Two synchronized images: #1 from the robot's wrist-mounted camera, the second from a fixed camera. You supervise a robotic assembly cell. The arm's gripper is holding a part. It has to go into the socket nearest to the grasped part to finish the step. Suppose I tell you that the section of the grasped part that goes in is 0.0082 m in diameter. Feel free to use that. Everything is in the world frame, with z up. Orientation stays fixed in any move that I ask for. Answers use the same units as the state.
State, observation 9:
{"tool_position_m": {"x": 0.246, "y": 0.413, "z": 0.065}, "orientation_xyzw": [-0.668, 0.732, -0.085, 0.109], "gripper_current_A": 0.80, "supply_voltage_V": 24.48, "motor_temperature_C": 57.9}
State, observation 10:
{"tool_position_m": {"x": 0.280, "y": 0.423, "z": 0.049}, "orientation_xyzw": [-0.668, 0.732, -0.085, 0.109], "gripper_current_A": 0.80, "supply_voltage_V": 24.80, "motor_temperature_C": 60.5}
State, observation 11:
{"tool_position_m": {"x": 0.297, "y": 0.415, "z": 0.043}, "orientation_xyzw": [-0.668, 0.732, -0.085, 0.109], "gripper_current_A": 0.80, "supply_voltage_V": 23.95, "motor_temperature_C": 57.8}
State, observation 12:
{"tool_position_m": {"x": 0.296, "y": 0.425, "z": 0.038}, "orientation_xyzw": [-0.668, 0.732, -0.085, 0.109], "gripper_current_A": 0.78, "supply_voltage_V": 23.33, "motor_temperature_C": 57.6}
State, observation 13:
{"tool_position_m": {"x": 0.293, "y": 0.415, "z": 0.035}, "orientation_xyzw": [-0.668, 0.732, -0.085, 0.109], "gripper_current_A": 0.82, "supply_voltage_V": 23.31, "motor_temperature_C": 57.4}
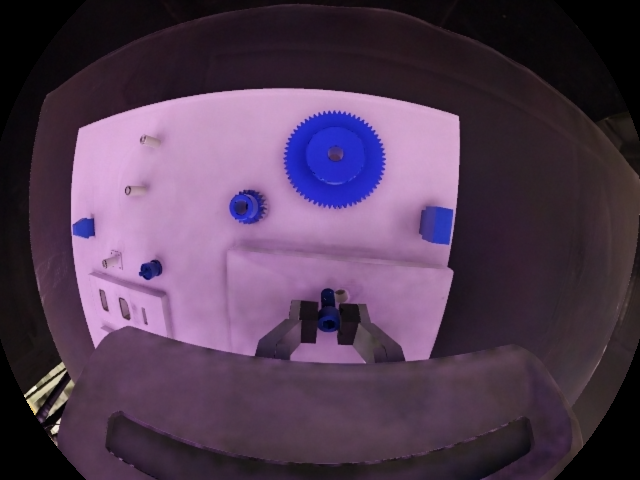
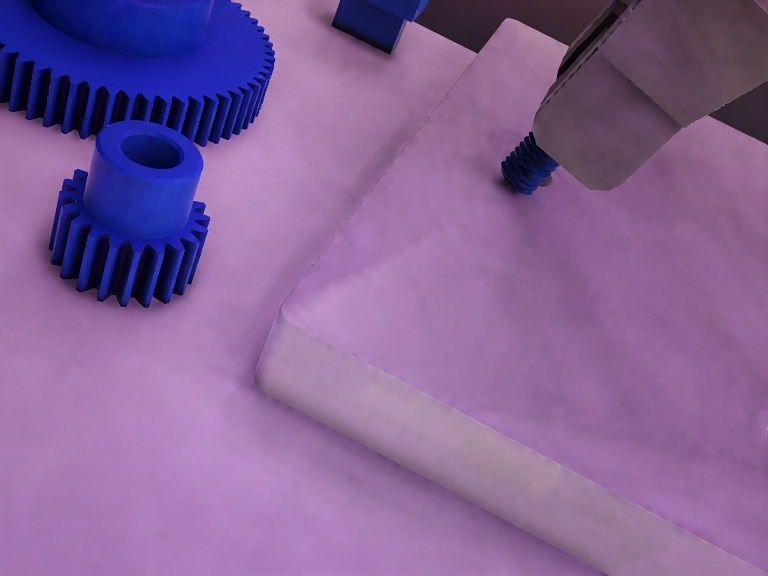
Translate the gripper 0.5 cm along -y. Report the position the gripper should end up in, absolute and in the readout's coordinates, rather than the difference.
{"x": 0.293, "y": 0.410, "z": 0.035}
